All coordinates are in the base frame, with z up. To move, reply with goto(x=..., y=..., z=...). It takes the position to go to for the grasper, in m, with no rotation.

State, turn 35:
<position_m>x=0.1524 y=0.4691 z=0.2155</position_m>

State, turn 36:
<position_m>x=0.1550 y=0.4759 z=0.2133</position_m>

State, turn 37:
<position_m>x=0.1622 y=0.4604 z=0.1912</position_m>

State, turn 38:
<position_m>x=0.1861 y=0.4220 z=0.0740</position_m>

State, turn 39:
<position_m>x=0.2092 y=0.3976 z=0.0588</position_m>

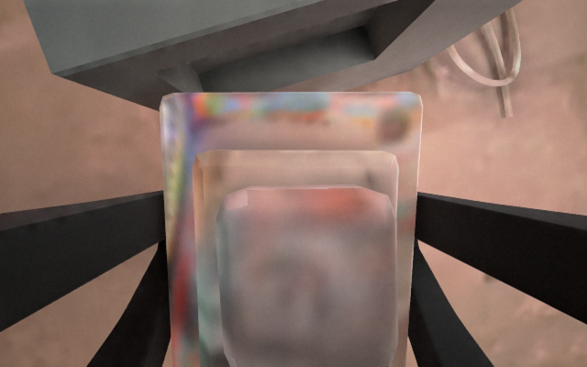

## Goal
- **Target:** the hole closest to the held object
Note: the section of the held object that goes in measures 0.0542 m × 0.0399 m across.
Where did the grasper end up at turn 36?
x=0.1550 y=0.4759 z=0.2133
